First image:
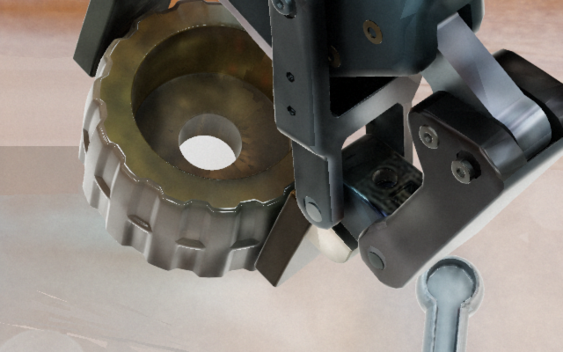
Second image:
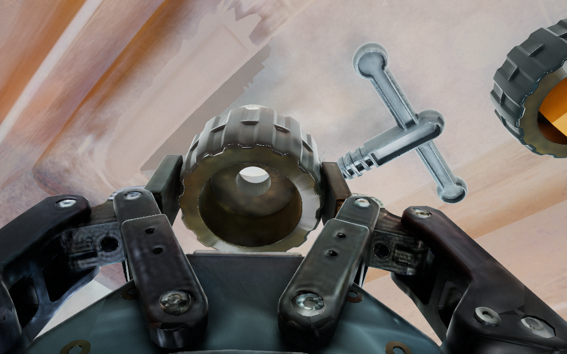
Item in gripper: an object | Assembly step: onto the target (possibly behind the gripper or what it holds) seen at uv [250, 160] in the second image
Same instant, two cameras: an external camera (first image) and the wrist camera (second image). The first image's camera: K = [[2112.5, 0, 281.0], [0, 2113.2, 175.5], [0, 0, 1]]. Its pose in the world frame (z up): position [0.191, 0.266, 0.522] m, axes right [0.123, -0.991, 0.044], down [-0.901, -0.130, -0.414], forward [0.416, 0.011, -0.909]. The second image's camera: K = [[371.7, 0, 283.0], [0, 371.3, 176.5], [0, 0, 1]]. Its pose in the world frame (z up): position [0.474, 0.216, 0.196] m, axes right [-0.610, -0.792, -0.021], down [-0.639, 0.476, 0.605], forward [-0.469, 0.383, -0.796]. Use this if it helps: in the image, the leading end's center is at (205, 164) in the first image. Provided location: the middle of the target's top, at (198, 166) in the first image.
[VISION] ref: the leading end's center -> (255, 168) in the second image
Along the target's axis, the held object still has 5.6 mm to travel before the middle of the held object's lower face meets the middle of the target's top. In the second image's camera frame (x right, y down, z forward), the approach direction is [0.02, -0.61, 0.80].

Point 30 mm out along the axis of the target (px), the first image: (199, 113)
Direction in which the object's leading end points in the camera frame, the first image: [-0.13, 0.46, 0.88]
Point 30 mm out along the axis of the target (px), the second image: (244, 202)
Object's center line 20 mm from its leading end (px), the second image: (252, 191)
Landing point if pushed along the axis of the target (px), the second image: (256, 161)
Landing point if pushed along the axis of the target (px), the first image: (204, 174)

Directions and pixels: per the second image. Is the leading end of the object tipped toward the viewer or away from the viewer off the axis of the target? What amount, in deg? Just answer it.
6° away

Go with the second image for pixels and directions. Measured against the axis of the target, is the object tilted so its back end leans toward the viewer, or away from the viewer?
Toward
